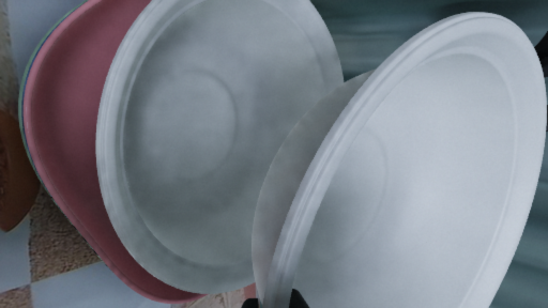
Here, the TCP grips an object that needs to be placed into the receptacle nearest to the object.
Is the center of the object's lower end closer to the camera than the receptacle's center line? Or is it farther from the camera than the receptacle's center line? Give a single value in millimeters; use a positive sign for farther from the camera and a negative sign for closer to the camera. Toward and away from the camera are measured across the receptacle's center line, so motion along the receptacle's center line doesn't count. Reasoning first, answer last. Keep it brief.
Leading end at (338, 195), receptacle at (257, 137)
Gap along the axis ≈ 39.8 mm
Pushed straight in, it lands at (264, 175)
Its miss has a component of 14.6 px farther from the camera
Scale that way ≈ 1.57 px/mm
Offset = 14.6 / 1.57 = 9.3 mm
Answer: 9.3
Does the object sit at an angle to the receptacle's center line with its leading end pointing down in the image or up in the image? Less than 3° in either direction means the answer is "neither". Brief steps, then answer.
Leading end at (338, 195)
30 mm back along its center line: (405, 227)
If it were straight, that would be at (413, 214)
The difference has a component of 13.8 px down in the image
At about 3.01 px/mm, that's 13.8 / 3.01 = 4.6 mm
Its tail end leans asin(4.6 / 30) = 9° that way, so its leading end points up in the image
Answer: Up
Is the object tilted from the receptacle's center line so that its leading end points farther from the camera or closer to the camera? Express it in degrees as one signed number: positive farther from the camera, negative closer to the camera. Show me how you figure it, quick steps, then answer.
Leading end at (338, 195)
30 mm back along its center line: (405, 227)
If it were straight, that would be at (413, 214)
The difference has a component of 3.2 px closer to the camera
At about 1.23 px/mm, that's 3.2 / 1.23 = 2.6 mm
Its tail end leans asin(2.6 / 30) = 5° that way, so its leading end points farther from the camera
Answer: 5
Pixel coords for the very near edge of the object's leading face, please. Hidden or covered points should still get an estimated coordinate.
(264, 180)
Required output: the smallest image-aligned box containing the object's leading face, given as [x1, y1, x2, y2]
[256, 93, 401, 288]
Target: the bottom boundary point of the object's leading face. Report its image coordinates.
(305, 288)
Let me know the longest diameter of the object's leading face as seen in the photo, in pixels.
208 px
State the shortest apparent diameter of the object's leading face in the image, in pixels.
126 px
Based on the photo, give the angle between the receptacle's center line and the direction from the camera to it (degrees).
46°
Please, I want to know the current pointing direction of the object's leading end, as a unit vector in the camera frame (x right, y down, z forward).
[-0.63, -0.29, 0.72]
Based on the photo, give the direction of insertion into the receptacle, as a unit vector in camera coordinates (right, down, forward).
[-0.73, -0.16, 0.66]
